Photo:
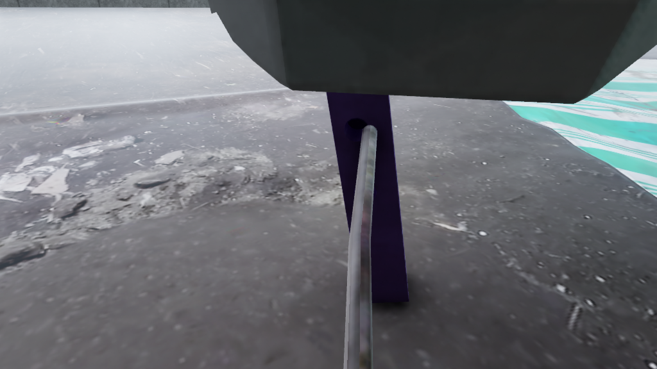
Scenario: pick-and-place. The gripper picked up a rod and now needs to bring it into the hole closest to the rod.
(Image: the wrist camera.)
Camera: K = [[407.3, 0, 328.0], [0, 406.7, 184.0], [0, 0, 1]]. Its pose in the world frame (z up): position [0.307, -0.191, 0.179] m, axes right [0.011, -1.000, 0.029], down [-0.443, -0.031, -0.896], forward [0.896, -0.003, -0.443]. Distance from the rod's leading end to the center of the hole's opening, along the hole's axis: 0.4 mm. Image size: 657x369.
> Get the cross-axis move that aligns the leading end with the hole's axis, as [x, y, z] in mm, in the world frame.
[0.7, 6.8, -0.7]
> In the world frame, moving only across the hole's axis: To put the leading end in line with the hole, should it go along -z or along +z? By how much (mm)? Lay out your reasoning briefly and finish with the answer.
Move right ≈ -6.7 mm, along [-0.10, -0.99, -0.05]
Move to the far side ≈ 1.1 mm, along [0.01, 0.05, -1.00]
z: -6.7 × -0.05 + 1.1 × -1.0 = -0.8 mm
Answer: -z, 0.8 mm
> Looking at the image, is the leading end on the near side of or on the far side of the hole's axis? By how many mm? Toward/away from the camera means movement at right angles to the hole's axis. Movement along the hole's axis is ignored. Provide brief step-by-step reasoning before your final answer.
Leading end at [369, 129], hole at [356, 130]
Gap along the axis ≈ 0.4 mm
Pushed straight in, it lands at [369, 129]
Its miss has a component of 2.1 px to the near side
Scale that way ≈ 1.9 px/mm
Offset = 2.1 / 1.9 = 1.1 mm
Answer: Near side, 1.1 mm
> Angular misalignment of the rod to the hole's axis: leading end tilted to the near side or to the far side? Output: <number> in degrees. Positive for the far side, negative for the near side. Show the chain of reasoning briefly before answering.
If it were straight, the rod would be seen about 18° from end-on
It's seen about 30° from end-on
Its back end leans 30 - 18 = 12° to the far side, so its leading end points to the near side
Answer: -12
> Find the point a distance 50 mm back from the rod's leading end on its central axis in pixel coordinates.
[366, 191]
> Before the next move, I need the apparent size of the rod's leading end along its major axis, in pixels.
14 px
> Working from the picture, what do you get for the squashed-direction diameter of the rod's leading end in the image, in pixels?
12 px
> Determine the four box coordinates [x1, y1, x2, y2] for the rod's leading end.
[363, 123, 376, 135]
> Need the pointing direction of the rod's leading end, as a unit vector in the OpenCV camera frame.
[0.11, -0.61, 0.79]
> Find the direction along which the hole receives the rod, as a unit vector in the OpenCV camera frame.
[0.12, -0.44, 0.89]
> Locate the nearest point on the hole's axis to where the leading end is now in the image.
[356, 130]
